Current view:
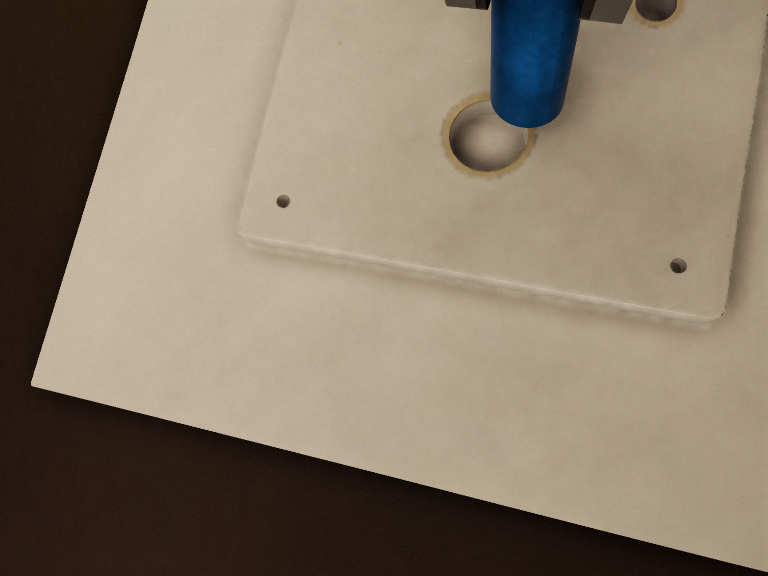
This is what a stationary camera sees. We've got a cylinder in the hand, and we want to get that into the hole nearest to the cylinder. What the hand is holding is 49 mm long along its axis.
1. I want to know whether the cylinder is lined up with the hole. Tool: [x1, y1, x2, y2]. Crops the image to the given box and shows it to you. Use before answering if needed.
[380, 0, 670, 290]
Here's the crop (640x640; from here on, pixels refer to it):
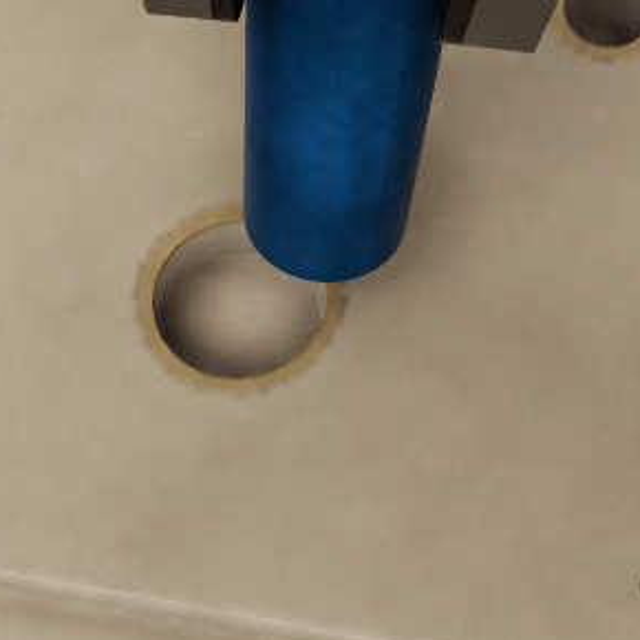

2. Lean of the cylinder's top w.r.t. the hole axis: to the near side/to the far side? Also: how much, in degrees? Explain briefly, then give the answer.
If it were straight, the cylinder would be seen about 28° from end-on
It's seen about 35° from end-on
Its top leans 35 - 28 = 7° to the far side, so its bottom points to the near side
So: 7° to the far side

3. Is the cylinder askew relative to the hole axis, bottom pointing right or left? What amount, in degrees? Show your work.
Bottom at [324, 218]
20 mm back along its center line: [339, 76]
If it were straight, that would be at [338, 103]
The difference has a component of 0.1 px left
At about 12.13 px/mm, that's 0.1 / 12.13 = 0.0 mm
Its top leans asin(0.0 / 20) = 0° that way
So: 0°

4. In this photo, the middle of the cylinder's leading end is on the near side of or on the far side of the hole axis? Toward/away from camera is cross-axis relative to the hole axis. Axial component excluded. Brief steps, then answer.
Bottom at [324, 218], hole at [239, 297]
Gap along the axis ≈ 8.8 mm
Pushed straight in, it lands at [318, 258]
Its miss has a component of 39.8 px to the far side
Scale that way ≈ 8.94 px/mm
Offset = 39.8 / 8.94 = 4.5 mm
So: far side

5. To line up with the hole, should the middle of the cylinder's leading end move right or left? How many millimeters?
8.0 mm left

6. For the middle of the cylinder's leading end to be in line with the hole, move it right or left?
left
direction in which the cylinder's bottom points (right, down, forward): [0.15, 0.31, 0.94]
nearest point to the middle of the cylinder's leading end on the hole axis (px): [239, 259]
